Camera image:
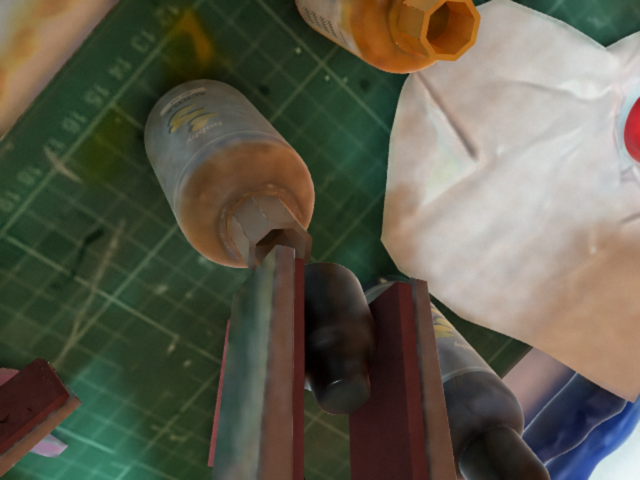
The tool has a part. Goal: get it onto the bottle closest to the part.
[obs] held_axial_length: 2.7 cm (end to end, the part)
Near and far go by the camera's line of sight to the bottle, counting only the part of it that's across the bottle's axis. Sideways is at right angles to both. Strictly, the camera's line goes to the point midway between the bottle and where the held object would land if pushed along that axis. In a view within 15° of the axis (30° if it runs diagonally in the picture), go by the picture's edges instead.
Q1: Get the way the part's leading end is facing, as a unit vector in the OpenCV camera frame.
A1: [-0.20, -0.58, 0.79]

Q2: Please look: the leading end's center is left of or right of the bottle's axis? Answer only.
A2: right

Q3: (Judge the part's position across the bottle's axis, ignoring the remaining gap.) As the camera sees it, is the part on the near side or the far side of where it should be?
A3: the far side

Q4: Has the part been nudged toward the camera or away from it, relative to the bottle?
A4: Away from it

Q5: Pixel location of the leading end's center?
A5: (314, 298)

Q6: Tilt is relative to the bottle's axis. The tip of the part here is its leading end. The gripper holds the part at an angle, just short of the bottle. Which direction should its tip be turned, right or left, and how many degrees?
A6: Left, 12 degrees

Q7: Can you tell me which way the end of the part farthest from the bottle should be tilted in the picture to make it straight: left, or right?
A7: Right

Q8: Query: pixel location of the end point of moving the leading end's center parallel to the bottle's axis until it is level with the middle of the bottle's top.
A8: (296, 271)

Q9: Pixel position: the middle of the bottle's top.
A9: (280, 252)

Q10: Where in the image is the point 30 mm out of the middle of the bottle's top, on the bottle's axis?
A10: (331, 329)

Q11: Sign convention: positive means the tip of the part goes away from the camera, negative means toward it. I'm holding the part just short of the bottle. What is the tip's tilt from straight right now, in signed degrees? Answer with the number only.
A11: -3

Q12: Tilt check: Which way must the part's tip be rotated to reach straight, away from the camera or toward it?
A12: The tip must be rotated 3° away from the camera.

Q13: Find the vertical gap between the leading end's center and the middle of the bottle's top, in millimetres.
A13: 11.6 mm

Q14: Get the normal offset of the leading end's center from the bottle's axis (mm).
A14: 6.4 mm
